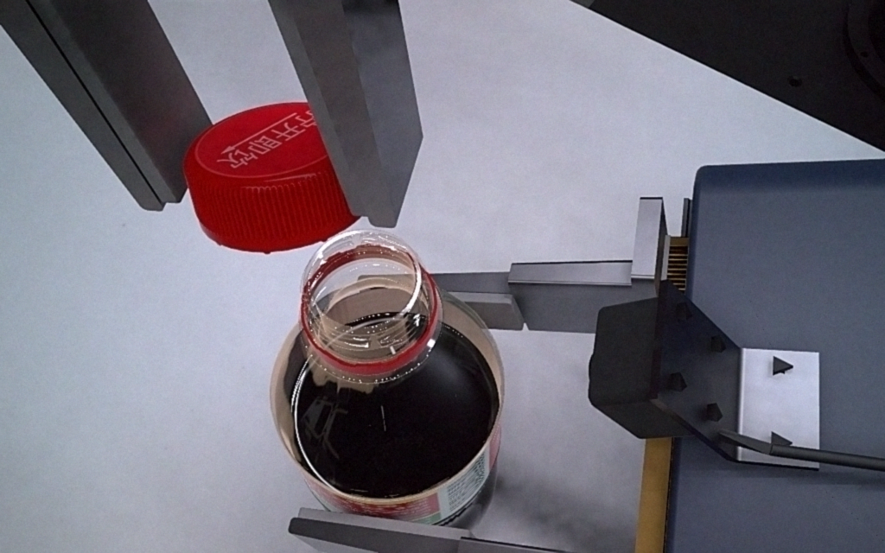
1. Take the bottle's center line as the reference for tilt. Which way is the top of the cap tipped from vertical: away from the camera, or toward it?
away
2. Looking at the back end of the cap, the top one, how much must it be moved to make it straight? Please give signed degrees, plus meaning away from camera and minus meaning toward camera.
-24°
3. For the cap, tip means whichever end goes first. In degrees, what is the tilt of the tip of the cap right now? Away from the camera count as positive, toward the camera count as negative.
-24°
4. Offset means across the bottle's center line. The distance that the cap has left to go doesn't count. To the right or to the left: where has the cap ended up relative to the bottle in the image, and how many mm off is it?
To the left, 10 mm
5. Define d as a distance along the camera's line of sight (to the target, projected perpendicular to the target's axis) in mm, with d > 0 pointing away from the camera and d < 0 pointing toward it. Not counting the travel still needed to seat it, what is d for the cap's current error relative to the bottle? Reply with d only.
-2
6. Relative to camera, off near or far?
Near
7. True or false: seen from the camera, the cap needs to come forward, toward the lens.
False
